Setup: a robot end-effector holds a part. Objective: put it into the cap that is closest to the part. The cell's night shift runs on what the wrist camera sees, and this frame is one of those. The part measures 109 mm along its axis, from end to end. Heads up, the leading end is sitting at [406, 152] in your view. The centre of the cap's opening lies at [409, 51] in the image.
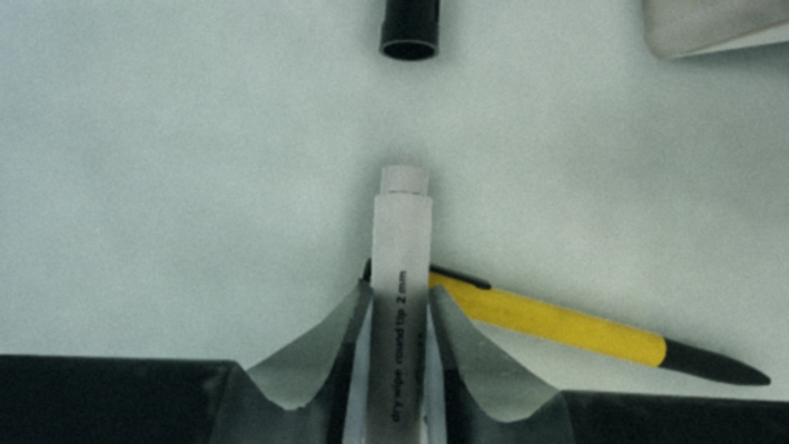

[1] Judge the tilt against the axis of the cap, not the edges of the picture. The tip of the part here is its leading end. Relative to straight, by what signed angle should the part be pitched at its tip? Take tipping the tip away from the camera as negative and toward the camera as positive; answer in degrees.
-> +6°
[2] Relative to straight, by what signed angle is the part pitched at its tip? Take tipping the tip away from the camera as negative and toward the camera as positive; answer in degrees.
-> -6°
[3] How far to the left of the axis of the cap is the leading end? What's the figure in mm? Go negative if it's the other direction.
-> 0
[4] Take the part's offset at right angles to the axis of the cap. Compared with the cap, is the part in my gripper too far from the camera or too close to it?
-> It's too far from the camera.
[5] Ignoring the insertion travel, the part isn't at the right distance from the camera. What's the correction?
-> Bring it closer to the camera.
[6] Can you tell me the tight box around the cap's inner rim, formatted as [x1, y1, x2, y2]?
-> [383, 41, 434, 59]
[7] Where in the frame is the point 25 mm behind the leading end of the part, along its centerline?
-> [402, 241]
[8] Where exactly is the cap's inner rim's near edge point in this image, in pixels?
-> [409, 41]
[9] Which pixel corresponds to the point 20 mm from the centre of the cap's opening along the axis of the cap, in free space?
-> [406, 124]
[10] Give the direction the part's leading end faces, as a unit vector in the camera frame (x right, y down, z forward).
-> [0.05, -0.99, 0.13]
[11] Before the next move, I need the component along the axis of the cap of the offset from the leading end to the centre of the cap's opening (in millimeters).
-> 27
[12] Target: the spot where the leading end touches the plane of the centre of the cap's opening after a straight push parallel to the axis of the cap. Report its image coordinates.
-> [410, 57]
